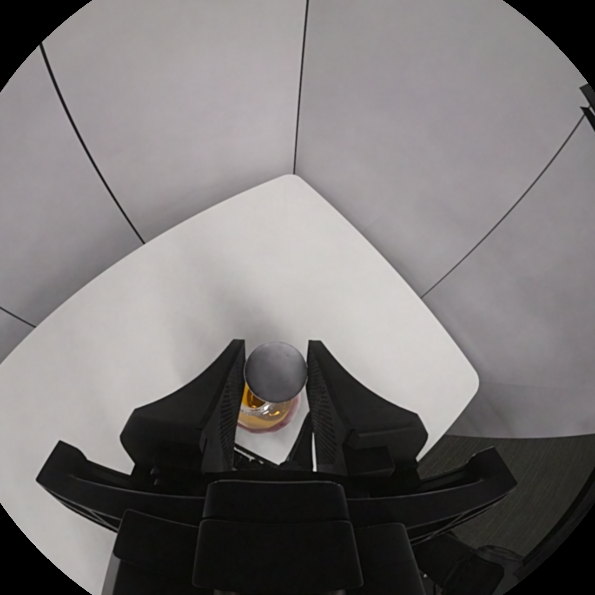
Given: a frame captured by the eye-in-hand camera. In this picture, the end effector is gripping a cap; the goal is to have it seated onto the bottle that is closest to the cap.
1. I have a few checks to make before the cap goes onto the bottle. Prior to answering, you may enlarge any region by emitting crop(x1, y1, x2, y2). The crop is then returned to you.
crop(190, 310, 340, 460)
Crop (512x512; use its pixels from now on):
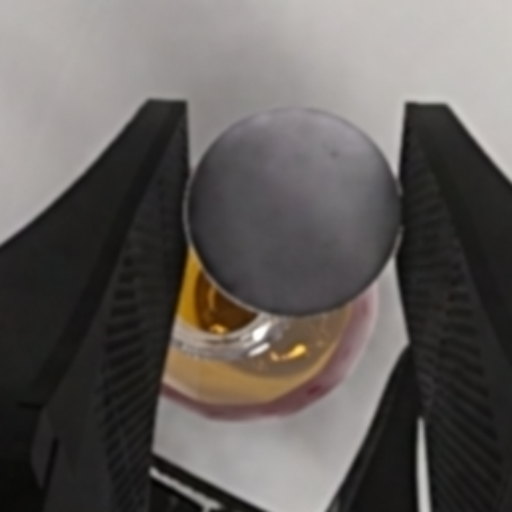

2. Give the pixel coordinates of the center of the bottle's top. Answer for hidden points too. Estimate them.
(207, 272)

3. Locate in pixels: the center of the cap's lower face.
(295, 219)

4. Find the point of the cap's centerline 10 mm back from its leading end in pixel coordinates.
(293, 211)

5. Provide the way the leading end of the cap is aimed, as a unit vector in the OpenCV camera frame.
[-0.05, 0.41, 0.91]

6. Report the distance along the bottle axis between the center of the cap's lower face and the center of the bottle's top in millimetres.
Can't tell exactly from nearly end-on: probably 3 to 18 mm. A side view would help.

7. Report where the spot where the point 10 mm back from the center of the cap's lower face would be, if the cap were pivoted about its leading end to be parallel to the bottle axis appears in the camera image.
(294, 211)

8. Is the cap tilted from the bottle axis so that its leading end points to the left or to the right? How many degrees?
0°

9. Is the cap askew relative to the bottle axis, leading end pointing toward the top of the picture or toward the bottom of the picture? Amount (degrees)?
0°

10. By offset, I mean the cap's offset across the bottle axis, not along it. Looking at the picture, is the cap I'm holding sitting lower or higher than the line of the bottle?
higher

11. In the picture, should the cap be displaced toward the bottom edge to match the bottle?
Yes

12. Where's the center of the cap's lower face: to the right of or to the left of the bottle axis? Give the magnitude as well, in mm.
right, 14.7 mm

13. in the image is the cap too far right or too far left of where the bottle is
too far right
